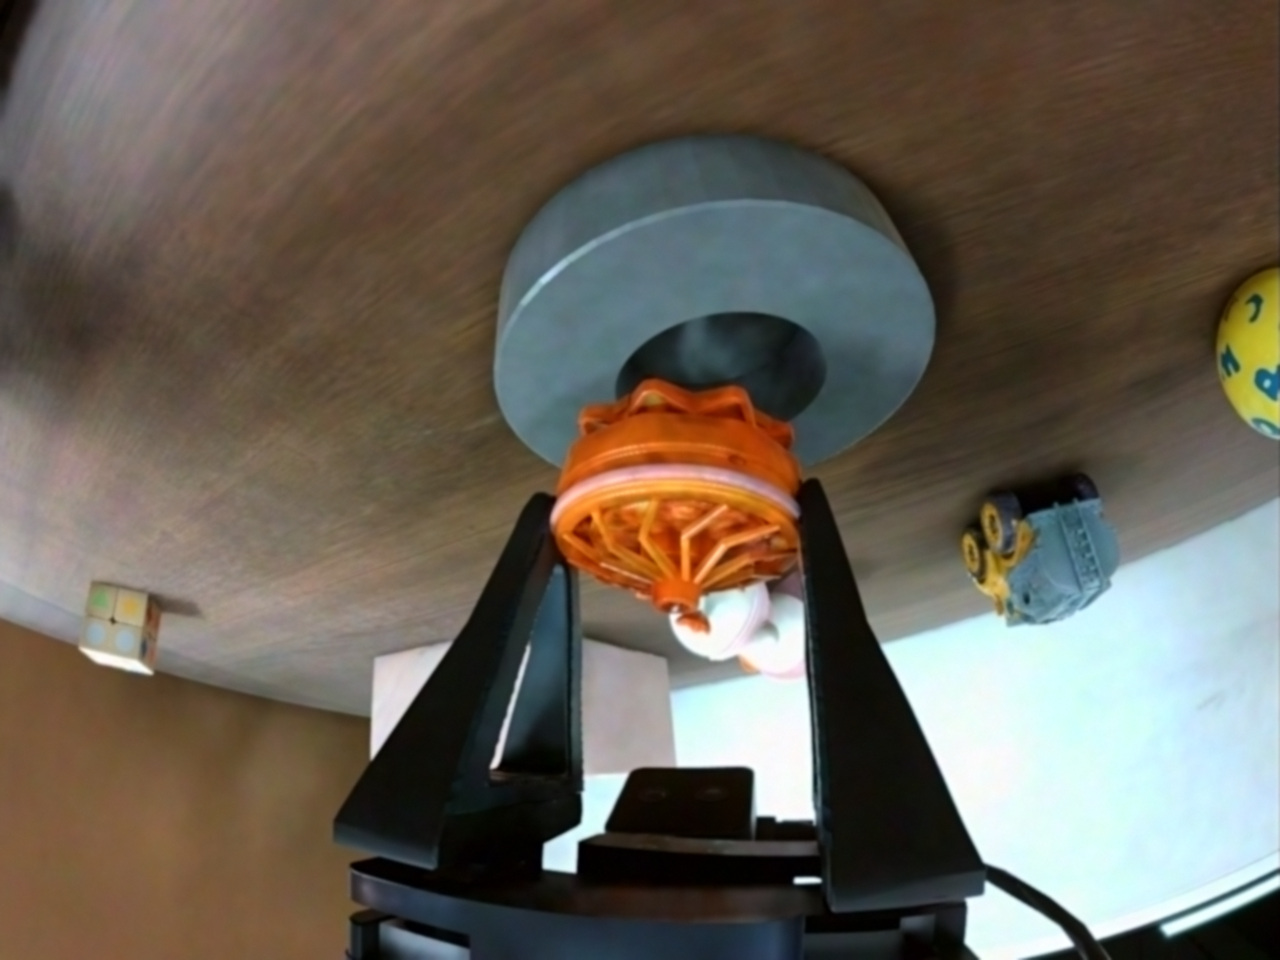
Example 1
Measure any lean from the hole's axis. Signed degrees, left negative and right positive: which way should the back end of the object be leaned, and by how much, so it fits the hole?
+8°
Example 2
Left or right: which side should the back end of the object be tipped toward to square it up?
Right
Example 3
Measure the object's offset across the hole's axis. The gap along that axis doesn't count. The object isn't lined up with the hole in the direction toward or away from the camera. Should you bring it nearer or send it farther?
Farther
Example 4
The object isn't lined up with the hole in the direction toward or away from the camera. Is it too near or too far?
Too near
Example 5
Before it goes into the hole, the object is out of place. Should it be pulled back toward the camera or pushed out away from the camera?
Pushed out
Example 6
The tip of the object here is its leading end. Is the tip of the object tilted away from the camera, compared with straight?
Yes
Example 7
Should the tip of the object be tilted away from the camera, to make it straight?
No
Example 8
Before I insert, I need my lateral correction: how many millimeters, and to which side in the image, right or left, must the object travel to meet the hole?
12 mm, right
